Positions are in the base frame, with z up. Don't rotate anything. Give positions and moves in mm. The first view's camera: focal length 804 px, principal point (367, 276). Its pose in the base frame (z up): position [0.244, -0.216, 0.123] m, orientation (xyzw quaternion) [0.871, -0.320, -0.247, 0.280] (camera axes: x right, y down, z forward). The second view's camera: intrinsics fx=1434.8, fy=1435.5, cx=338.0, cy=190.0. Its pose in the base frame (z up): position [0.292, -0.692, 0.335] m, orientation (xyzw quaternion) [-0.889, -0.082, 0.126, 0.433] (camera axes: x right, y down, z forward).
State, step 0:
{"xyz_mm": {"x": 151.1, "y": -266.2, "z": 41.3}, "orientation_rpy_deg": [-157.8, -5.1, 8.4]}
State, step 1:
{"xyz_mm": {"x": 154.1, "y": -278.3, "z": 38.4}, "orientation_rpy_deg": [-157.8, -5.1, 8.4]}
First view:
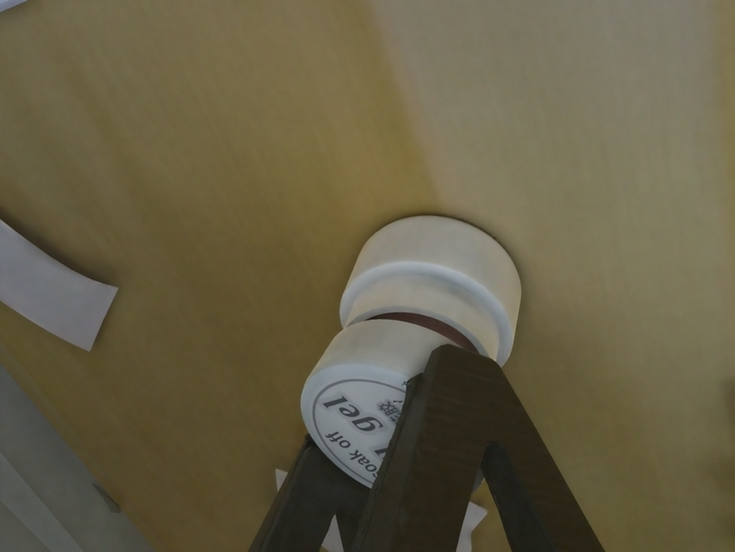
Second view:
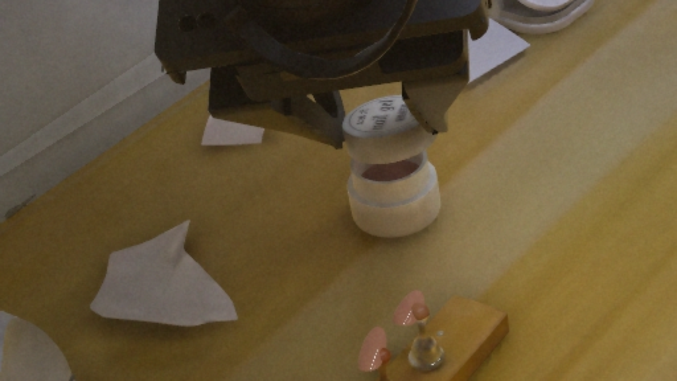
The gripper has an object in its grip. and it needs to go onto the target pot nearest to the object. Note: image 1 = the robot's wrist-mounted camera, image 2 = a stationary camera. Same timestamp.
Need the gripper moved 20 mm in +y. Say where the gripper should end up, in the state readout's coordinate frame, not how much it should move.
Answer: {"x": 154.1, "y": -258.3, "z": 38.4}
